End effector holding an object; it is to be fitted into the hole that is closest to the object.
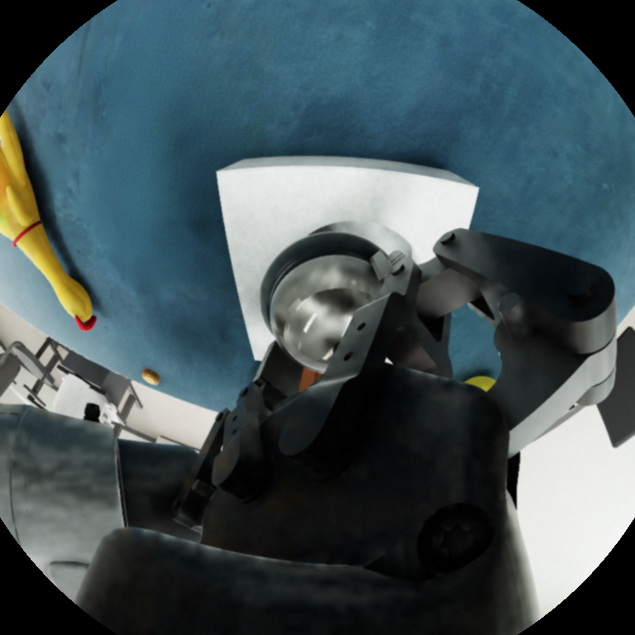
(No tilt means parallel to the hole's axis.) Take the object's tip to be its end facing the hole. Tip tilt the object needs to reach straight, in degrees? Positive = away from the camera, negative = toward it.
-7.7°
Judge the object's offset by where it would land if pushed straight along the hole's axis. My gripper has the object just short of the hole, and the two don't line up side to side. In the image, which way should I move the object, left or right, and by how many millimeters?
Right, 13 mm
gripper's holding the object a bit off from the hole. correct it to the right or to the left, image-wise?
to the right
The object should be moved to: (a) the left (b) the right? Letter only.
b
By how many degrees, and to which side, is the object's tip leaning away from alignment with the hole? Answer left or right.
7.4 degrees, left
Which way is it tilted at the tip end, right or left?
left
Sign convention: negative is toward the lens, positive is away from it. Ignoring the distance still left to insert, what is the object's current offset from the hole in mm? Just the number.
3
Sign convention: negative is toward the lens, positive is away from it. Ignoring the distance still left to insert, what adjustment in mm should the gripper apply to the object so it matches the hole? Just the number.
-3
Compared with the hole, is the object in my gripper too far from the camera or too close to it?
It's too far from the camera.
